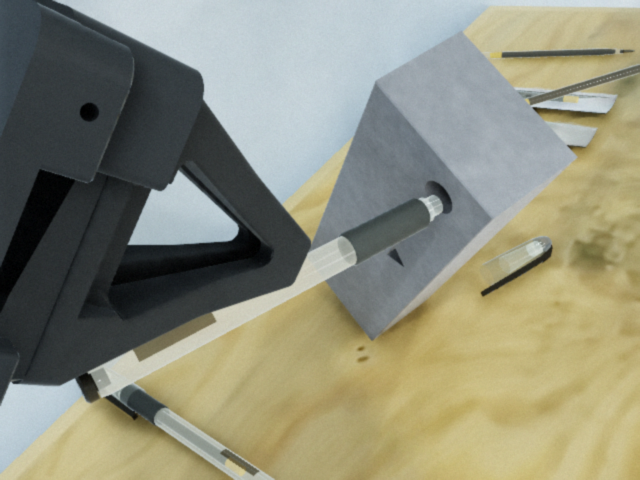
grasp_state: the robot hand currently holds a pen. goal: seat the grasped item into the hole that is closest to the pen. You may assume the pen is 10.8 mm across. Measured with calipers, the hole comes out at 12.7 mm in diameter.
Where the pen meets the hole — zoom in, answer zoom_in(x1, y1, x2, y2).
zoom_in(340, 140, 510, 310)
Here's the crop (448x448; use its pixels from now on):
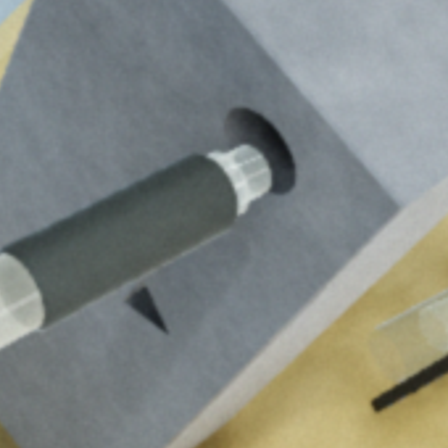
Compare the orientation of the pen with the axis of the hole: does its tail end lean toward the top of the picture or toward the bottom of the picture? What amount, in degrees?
Up, 6°
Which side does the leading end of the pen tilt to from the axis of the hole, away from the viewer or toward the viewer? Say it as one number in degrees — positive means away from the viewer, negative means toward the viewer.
6
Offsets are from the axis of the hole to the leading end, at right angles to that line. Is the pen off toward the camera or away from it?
toward
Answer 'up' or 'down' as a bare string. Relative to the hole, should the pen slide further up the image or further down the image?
up
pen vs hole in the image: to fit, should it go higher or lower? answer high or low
high
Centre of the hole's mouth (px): (259, 151)
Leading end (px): (252, 169)
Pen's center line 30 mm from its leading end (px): (65, 267)
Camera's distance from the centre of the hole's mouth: 22.4 cm
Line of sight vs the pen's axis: 55°
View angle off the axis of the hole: 60°
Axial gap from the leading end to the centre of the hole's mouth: 2.9 mm
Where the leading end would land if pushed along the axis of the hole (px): (269, 157)
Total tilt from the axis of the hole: 8°
